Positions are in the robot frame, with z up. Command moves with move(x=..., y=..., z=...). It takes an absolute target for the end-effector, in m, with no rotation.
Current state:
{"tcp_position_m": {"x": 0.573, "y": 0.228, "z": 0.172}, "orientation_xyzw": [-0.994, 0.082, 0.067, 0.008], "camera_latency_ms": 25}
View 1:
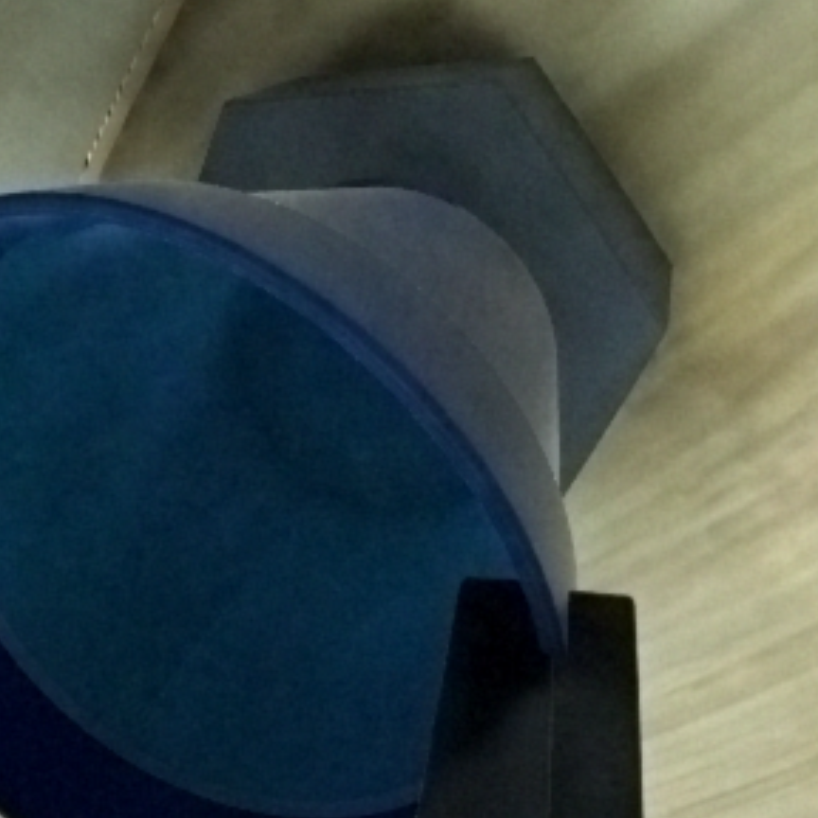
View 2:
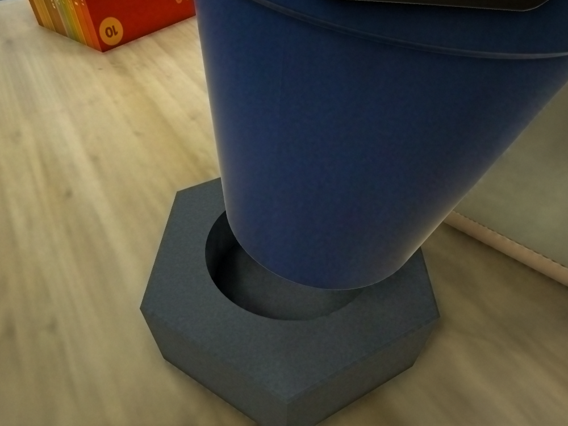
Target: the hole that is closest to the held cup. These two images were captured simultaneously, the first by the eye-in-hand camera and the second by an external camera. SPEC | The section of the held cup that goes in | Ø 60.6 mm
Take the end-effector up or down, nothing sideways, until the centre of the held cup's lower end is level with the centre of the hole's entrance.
move(x=0.573, y=0.228, z=0.141)
